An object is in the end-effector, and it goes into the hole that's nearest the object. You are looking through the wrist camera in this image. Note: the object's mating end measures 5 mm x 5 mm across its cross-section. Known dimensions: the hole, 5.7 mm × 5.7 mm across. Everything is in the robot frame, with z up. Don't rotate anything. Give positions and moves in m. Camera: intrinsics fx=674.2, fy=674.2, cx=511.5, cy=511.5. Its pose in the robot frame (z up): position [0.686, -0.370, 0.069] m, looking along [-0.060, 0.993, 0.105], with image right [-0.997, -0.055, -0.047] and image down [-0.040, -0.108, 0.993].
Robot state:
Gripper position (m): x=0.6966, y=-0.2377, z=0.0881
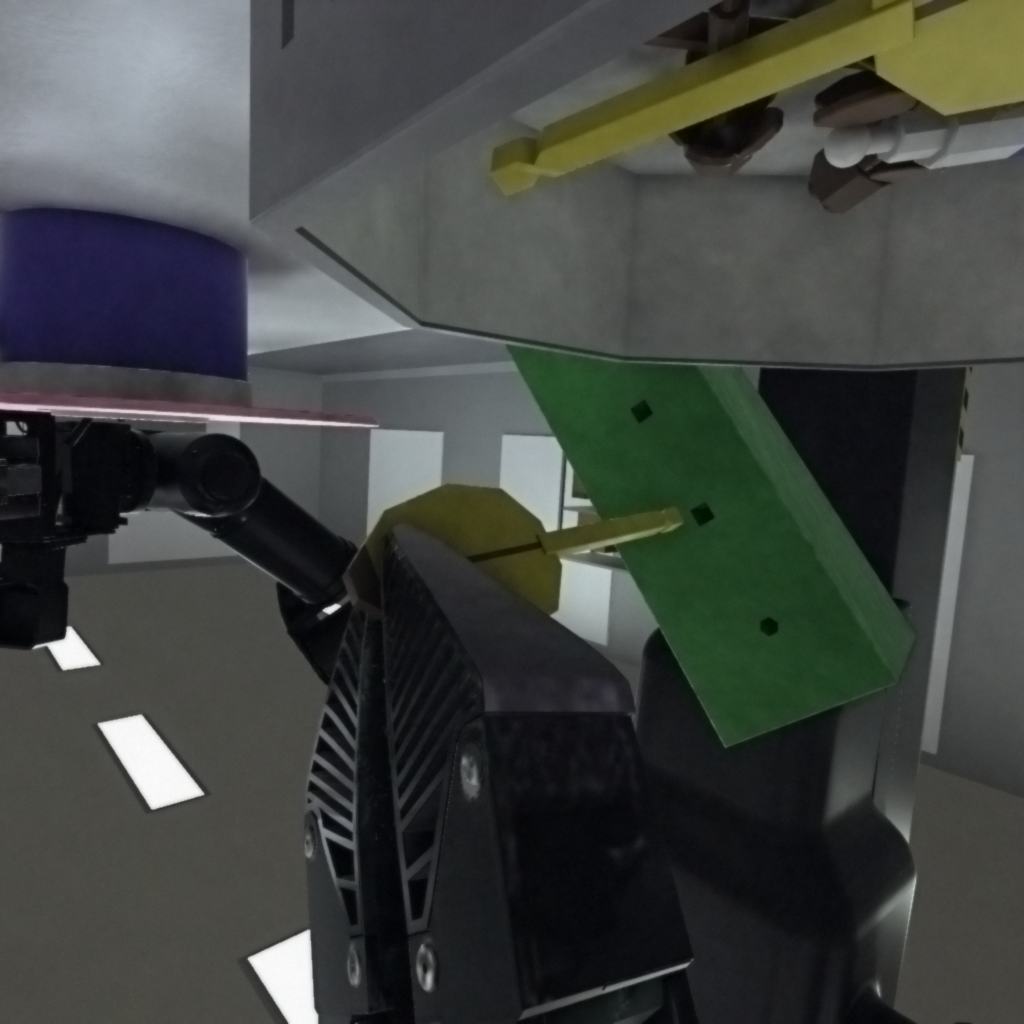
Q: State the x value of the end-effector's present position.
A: 0.6966

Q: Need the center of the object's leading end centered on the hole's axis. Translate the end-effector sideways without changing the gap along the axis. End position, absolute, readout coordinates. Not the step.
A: x=0.6965, y=-0.2378, z=0.0882
